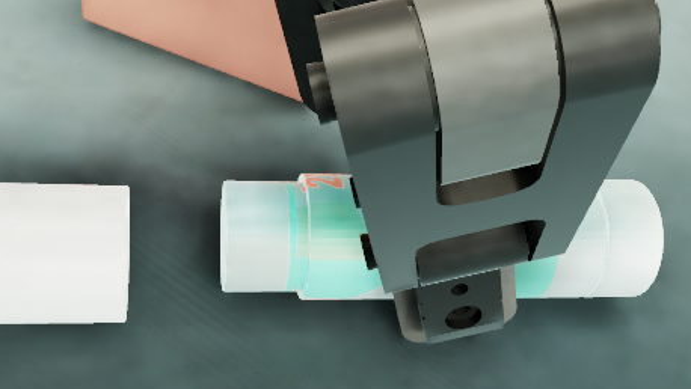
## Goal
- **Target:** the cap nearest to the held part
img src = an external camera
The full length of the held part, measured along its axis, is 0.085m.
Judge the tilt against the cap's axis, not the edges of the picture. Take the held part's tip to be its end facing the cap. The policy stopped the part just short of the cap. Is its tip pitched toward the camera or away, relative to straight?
Its tip is pitched away from the camera.
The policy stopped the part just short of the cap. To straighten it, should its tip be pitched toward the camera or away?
Its tip should be pitched toward the camera.
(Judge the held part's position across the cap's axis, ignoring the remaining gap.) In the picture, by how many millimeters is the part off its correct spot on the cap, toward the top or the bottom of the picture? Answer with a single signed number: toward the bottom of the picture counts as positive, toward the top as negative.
-3.5 mm
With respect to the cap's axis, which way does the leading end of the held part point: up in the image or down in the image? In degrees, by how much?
0°
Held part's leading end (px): (222, 235)
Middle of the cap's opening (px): (127, 253)
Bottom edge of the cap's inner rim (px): (125, 314)
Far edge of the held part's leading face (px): (220, 236)
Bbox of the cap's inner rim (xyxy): [124, 194, 129, 314]
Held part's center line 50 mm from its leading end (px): (472, 237)
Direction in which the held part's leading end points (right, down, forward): [-0.98, -0.01, -0.18]
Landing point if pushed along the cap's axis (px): (128, 234)
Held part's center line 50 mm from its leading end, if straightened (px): (469, 239)
